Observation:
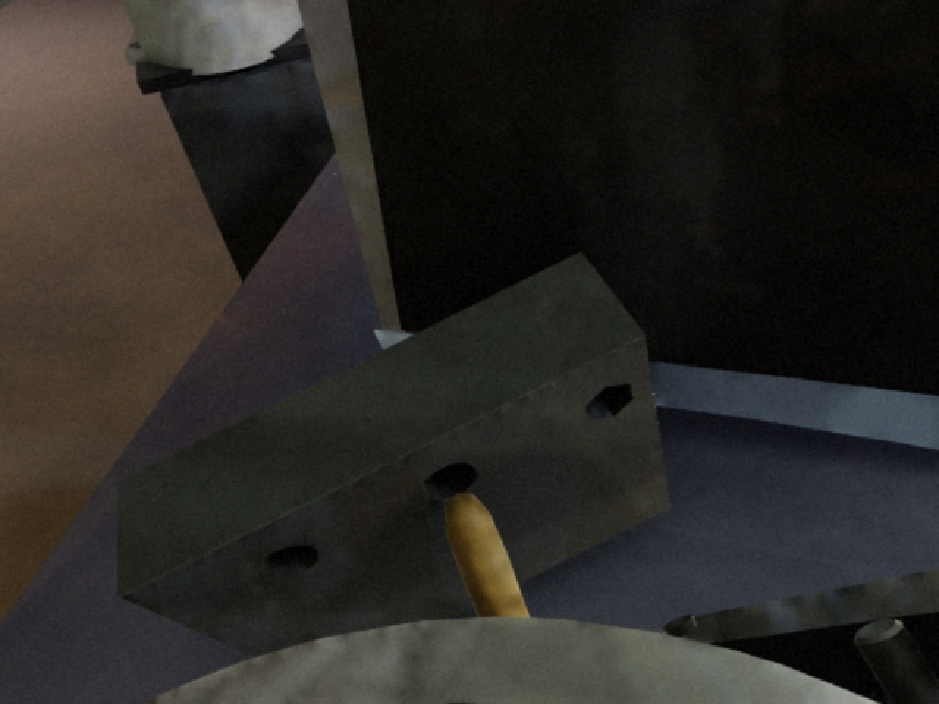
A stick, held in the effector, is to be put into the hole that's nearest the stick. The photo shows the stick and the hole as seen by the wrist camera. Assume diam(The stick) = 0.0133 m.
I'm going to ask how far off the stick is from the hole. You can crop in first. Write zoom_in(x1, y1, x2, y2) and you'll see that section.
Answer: zoom_in(390, 420, 600, 630)
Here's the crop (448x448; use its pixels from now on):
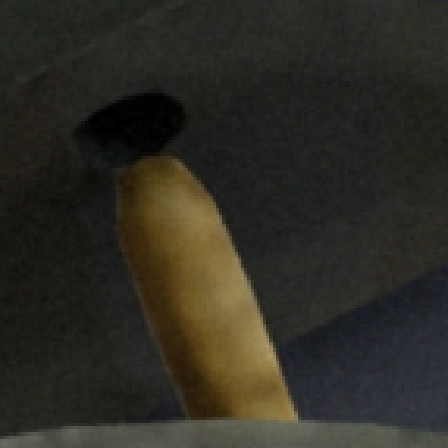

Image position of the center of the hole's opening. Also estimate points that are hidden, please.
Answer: (127, 132)

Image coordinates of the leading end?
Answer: (144, 163)

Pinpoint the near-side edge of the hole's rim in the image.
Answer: (114, 101)

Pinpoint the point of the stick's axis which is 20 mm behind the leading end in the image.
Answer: (195, 296)

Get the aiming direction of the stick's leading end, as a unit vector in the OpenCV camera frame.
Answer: [-0.33, -0.68, 0.66]

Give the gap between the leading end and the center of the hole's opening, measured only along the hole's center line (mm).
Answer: 3.7

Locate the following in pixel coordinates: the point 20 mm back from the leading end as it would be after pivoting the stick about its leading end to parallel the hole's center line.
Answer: (197, 296)

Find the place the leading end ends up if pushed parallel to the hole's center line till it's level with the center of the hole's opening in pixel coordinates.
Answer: (134, 141)

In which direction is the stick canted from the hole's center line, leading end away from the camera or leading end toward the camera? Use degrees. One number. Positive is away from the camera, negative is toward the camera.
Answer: +1

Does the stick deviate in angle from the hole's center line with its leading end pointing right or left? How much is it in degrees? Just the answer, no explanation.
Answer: 1° right

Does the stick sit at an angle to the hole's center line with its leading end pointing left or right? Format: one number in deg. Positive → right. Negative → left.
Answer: +1

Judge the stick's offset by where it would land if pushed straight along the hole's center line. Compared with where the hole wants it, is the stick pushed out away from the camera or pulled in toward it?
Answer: Pushed out

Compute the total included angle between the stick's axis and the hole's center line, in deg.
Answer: 1
